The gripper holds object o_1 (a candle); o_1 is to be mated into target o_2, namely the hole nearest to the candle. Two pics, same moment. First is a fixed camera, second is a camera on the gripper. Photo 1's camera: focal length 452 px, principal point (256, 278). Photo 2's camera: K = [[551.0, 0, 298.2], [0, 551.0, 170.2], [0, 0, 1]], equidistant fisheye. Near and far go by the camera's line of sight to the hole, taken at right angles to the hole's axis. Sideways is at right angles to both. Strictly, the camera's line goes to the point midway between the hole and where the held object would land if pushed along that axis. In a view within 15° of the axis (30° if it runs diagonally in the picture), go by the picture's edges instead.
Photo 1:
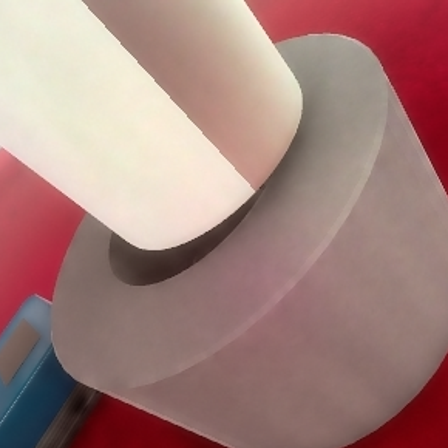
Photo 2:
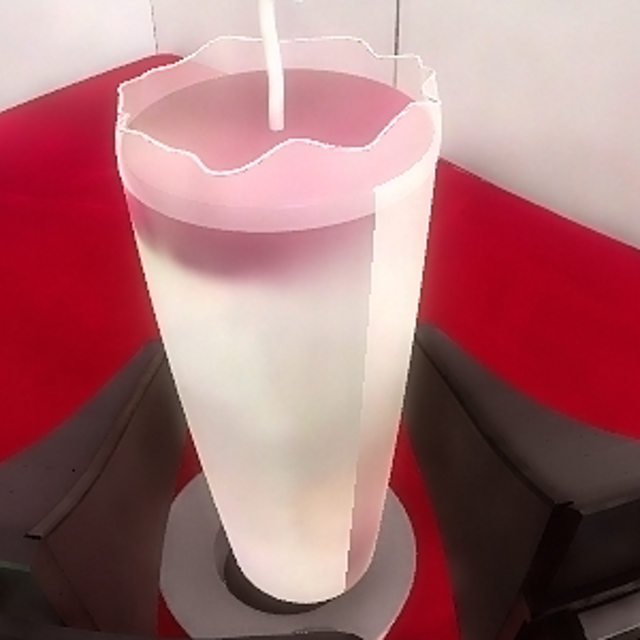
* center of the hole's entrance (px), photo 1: (187, 187)
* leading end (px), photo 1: (208, 161)
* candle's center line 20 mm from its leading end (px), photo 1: (139, 88)
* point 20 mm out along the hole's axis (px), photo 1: (115, 120)
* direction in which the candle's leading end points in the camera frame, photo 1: [0.59, 0.53, 0.61]
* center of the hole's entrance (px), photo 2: (284, 549)
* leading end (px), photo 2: (303, 540)
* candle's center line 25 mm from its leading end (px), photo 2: (302, 513)
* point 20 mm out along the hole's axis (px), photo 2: (281, 530)
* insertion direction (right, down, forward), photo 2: [0.03, 0.85, 0.52]
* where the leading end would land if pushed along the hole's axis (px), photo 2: (303, 541)
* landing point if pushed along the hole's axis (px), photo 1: (210, 163)
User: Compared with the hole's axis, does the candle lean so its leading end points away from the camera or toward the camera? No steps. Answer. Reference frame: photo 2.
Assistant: toward
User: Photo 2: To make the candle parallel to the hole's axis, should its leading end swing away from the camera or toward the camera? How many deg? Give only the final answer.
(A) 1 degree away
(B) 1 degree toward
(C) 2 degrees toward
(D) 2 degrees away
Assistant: D
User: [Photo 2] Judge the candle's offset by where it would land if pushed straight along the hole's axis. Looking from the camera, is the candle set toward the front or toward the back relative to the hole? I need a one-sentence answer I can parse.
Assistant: It is set toward the back.
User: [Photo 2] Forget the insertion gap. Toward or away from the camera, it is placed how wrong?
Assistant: Too far away from the camera
